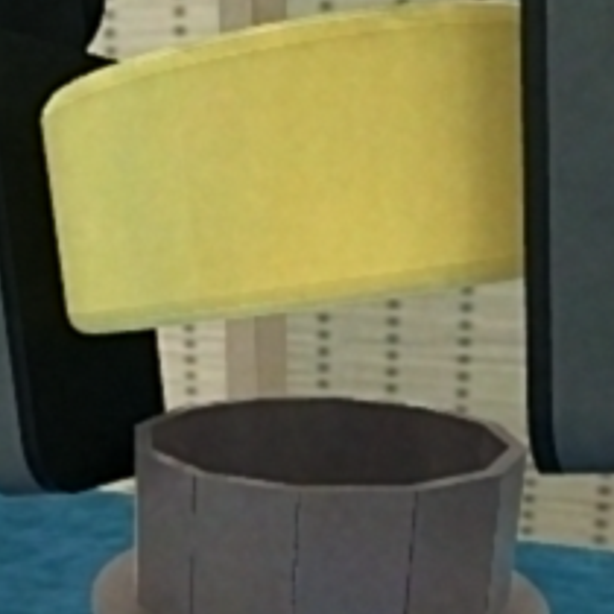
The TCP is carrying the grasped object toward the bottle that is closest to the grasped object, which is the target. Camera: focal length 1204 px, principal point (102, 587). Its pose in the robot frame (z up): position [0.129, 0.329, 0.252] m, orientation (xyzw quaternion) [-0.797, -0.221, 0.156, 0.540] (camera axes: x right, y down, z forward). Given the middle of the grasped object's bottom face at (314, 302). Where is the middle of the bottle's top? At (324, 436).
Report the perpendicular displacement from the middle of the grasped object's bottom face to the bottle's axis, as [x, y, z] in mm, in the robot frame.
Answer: [-0.7, 5.7, 0.0]

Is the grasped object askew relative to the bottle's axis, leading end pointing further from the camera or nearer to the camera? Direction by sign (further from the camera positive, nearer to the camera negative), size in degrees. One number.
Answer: -6.9

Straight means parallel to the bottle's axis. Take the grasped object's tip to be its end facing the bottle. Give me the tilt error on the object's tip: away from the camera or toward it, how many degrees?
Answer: Toward the camera, 6.9°

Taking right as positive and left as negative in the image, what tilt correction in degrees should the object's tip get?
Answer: -8.3°

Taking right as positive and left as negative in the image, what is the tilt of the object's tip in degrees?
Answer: 8.3°

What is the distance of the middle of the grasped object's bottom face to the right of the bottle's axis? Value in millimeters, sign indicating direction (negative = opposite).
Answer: -1.4

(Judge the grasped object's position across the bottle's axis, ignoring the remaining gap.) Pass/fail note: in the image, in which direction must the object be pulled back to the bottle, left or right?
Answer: Right

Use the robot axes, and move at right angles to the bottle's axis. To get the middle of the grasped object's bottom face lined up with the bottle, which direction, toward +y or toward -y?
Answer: +y

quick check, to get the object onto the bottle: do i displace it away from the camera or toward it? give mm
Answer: away from the camera, 5.6 mm

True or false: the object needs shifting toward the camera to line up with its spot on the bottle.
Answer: False

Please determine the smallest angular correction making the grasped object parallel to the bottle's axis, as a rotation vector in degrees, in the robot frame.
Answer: [3, 10, 0]
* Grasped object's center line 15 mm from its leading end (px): (297, 107)
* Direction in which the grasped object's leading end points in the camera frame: [0.13, 0.96, 0.23]
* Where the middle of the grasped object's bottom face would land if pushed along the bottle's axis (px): (307, 452)
